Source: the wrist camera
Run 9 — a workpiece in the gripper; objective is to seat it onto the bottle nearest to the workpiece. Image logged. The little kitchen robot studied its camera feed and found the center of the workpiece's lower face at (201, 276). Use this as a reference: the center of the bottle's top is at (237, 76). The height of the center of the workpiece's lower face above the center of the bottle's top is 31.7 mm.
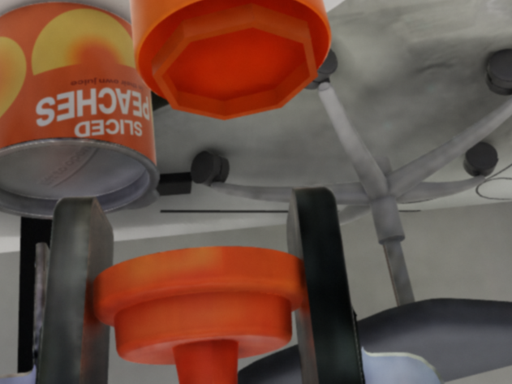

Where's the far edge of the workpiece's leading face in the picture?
(208, 298)
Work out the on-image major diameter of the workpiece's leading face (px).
212
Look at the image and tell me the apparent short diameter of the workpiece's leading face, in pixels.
53
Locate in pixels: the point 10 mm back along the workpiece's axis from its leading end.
(204, 337)
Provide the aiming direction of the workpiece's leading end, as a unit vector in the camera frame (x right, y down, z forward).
[-0.08, -0.90, 0.42]
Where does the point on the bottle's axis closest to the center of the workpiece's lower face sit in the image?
(263, 246)
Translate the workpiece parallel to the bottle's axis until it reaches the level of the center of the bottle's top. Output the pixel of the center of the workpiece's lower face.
(184, 114)
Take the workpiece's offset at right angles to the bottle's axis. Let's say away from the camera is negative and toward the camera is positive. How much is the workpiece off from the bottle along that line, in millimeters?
-10.8 mm
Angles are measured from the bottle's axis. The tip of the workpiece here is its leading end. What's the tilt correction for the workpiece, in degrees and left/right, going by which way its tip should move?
3.4° left
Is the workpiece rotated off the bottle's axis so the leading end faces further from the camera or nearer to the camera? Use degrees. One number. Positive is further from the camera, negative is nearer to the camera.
-2.7
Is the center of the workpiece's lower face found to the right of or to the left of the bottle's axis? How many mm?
10.5 mm left
